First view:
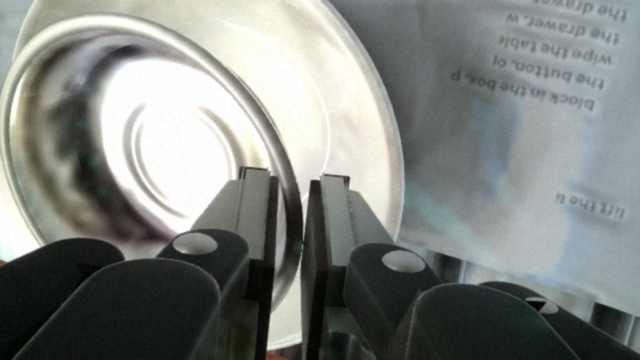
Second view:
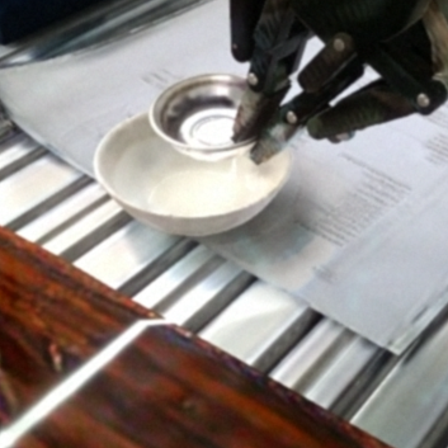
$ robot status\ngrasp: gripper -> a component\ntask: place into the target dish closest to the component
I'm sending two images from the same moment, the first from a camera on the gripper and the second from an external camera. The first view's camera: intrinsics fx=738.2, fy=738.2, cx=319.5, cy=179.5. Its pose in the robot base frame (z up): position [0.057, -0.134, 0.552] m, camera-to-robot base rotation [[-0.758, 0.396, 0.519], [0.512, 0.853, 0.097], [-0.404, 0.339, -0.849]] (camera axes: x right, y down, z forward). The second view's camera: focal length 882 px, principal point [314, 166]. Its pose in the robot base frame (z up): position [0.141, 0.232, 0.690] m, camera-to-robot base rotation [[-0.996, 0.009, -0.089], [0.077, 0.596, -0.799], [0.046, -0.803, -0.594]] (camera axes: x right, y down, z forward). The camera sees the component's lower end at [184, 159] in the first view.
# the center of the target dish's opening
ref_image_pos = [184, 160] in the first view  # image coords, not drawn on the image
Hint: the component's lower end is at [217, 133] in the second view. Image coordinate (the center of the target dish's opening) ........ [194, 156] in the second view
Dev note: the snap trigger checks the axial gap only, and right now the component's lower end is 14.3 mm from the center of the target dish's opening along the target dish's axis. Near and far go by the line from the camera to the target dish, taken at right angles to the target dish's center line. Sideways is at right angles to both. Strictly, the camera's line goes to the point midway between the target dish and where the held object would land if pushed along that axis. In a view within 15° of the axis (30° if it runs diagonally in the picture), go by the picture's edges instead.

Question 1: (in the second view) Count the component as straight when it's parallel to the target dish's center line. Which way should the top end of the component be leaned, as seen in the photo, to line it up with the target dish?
Right

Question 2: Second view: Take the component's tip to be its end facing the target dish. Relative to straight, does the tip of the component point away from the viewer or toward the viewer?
away

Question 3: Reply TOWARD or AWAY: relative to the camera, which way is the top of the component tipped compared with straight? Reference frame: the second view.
TOWARD
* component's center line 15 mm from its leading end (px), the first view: [138, 191]
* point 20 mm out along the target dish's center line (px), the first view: [128, 192]
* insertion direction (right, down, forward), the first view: [0.40, -0.34, 0.85]
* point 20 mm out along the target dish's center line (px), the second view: [192, 123]
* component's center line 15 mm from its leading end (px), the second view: [215, 109]
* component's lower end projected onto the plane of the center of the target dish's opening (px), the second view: [217, 156]
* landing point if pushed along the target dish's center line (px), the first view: [222, 137]

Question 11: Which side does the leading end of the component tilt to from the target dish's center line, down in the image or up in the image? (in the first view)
up

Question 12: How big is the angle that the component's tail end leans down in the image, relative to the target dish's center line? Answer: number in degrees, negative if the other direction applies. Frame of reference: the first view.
4
